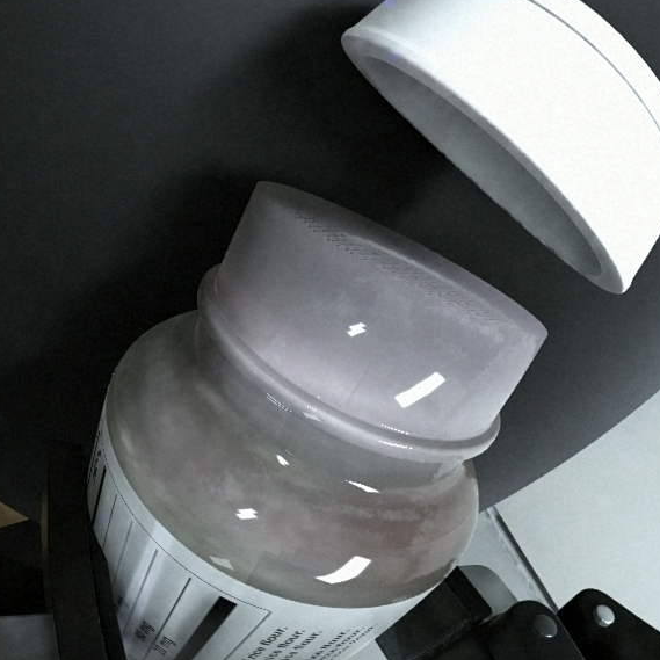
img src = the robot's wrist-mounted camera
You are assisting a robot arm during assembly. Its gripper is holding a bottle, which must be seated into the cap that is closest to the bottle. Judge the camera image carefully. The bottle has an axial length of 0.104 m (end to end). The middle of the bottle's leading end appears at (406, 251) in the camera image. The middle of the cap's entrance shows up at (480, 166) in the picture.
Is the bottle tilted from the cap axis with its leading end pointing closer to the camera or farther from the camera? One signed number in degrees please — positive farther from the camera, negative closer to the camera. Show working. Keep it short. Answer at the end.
If it were straight, the bottle would be seen about 97° from end-on
It's seen about 96° from end-on
Its rear end leans 97 - 96 = 1° closer to the camera, so its leading end points farther from the camera
Answer: 1
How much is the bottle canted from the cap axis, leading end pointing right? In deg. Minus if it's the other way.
-15
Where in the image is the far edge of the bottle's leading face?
(415, 241)
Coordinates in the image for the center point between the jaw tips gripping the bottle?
(218, 492)
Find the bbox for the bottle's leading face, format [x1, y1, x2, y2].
[258, 180, 547, 336]
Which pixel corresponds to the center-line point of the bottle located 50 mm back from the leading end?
(243, 536)
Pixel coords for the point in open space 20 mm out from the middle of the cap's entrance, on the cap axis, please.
(362, 295)
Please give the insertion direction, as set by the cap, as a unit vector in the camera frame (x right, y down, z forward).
[0.65, -0.73, -0.20]
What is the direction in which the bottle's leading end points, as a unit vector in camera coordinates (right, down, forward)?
[0.44, -0.89, -0.15]
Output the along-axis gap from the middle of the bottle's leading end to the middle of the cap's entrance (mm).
12.6 mm
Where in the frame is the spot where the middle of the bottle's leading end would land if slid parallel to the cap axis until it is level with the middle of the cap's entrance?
(483, 166)
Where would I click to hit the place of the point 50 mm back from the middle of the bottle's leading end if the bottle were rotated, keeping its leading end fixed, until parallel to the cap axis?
(178, 480)
